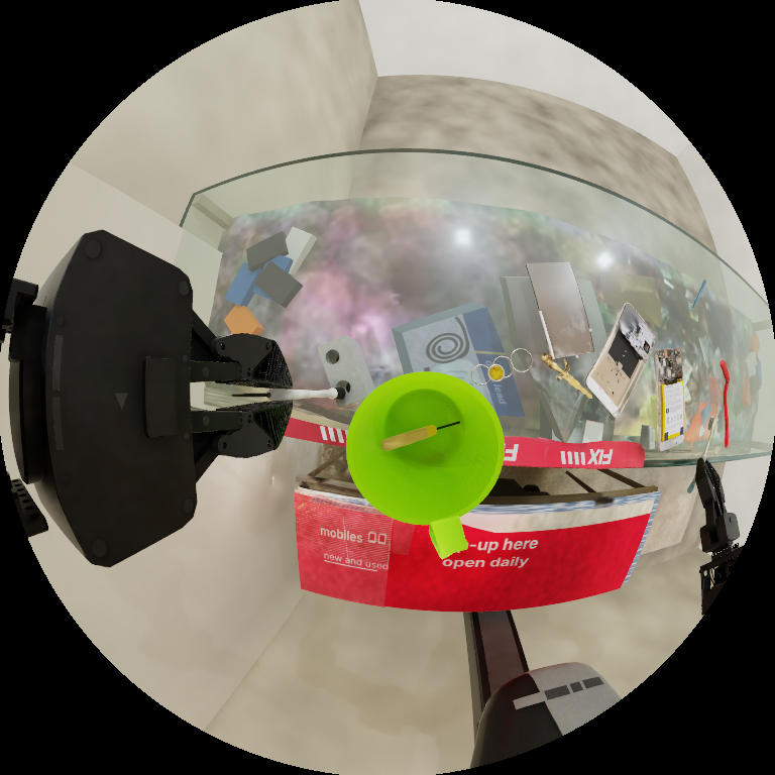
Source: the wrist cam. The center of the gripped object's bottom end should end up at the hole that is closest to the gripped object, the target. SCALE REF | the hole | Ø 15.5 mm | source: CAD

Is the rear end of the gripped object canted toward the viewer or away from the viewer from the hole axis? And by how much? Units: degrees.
away, 15.0 degrees
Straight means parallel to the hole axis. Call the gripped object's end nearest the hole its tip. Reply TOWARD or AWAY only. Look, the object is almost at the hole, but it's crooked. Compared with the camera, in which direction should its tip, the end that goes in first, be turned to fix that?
AWAY
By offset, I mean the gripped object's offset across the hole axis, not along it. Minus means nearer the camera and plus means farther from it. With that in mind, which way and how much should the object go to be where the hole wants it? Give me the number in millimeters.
-2.1 mm
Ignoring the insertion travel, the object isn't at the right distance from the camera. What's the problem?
It's too far from the camera.
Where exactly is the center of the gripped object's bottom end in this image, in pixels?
(340, 393)
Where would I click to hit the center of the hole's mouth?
(343, 387)
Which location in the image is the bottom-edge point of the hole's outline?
(343, 395)
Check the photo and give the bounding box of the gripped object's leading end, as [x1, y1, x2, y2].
[334, 386, 346, 400]
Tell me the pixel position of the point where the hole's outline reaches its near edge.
(350, 387)
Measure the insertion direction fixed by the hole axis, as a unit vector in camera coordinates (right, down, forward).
[0.14, 0.00, 0.99]
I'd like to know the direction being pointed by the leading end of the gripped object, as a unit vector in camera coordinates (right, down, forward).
[0.39, 0.01, 0.92]
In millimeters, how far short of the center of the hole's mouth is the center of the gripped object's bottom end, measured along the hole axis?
Can't tell exactly at this size: roughly 0 to 22 mm. A closer look would settle it.
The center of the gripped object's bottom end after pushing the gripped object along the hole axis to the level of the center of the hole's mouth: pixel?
(341, 393)
